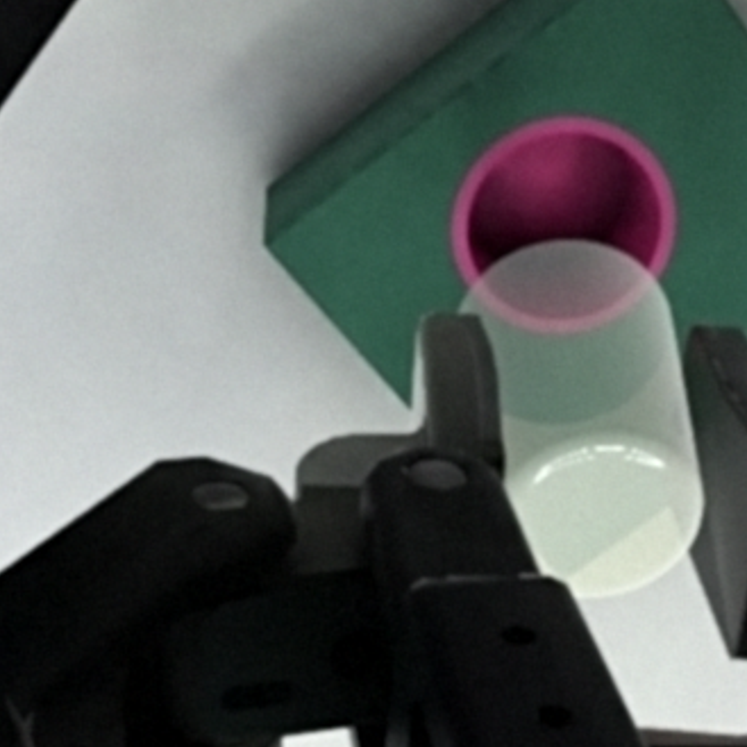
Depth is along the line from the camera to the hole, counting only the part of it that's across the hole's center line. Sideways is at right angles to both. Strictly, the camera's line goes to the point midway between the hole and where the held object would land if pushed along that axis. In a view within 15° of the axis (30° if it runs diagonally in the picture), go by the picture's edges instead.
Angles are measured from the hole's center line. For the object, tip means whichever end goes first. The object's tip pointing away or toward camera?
toward
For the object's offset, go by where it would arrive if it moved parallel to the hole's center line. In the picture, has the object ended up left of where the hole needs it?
Yes
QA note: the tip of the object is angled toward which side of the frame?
Right
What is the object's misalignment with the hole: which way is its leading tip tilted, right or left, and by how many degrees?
Right, 7 degrees
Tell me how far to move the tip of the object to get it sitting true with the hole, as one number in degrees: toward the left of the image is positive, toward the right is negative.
7°
